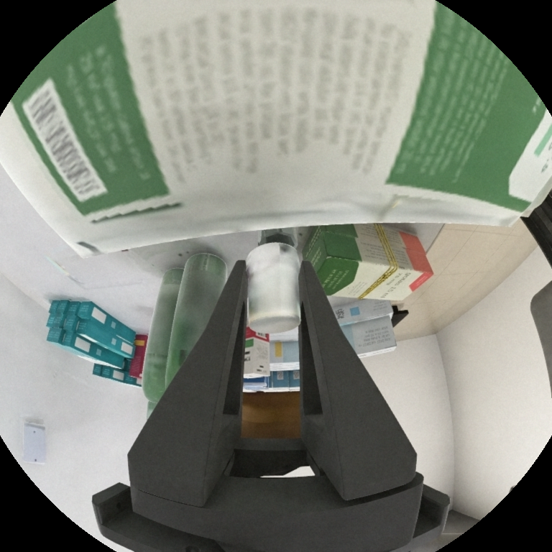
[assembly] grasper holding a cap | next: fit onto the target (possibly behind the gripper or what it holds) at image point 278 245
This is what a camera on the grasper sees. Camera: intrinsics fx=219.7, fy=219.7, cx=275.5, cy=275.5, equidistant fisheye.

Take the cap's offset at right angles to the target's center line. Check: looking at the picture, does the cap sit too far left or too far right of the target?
Too far left

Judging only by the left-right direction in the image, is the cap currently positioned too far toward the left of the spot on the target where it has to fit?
Yes

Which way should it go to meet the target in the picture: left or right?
Right
